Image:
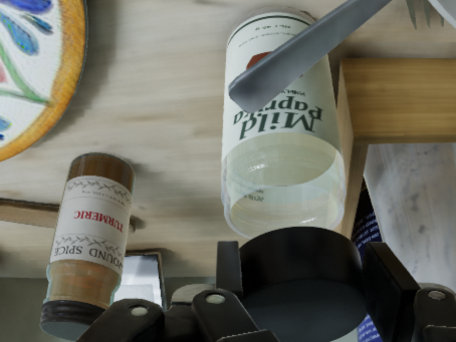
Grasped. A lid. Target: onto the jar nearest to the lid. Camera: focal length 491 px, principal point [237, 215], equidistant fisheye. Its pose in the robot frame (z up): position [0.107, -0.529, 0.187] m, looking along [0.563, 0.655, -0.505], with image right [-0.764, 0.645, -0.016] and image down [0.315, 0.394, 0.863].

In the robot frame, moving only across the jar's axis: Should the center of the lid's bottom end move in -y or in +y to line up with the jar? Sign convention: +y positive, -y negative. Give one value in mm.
-11
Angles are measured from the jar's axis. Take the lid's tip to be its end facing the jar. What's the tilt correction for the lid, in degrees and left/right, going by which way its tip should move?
4° right
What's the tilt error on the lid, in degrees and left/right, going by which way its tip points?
4° left
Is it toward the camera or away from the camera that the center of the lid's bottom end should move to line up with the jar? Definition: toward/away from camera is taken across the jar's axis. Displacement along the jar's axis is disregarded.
Toward
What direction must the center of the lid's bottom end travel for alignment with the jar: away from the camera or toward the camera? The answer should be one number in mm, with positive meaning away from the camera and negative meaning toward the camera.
-12
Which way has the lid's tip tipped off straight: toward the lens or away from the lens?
Away from the lens, by 11°.
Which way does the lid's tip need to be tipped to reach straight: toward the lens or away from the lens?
Toward the lens, by 11°.
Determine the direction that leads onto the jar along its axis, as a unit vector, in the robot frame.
[0.00, 0.00, -1.00]
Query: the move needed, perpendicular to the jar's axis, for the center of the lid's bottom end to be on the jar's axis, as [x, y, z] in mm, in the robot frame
[-4.1, -11.3, 0.0]
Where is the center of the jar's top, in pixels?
[284, 216]
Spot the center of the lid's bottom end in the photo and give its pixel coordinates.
[294, 269]
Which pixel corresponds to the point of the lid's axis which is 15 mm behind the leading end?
[298, 303]
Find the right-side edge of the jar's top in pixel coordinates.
[345, 214]
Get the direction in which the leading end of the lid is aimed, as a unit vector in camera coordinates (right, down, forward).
[-0.02, -0.74, 0.67]
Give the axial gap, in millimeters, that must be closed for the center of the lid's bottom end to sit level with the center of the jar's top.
16 mm
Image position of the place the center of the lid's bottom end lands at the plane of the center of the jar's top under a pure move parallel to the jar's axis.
[293, 231]
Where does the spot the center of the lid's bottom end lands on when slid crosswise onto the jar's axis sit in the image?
[285, 255]
